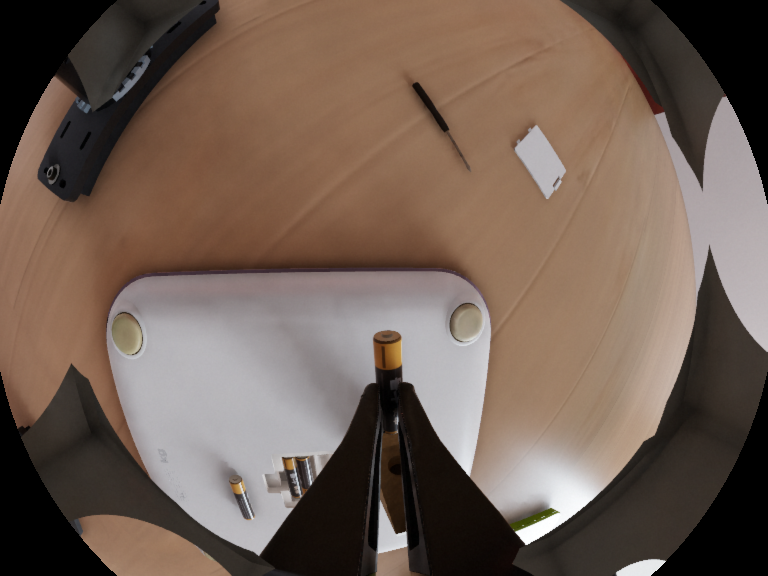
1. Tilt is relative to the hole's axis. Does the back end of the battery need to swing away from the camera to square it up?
No

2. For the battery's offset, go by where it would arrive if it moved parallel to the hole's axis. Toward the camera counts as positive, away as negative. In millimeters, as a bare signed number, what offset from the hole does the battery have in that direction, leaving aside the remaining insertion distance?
-8.5

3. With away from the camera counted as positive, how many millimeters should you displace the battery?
-8.5 mm

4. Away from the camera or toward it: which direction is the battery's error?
Away from the camera.

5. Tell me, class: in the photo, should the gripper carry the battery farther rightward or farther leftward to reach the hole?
It should carry it farther rightward.

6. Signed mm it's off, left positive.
2.1 mm

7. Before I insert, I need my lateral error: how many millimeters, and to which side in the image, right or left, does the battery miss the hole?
2.1 mm, left
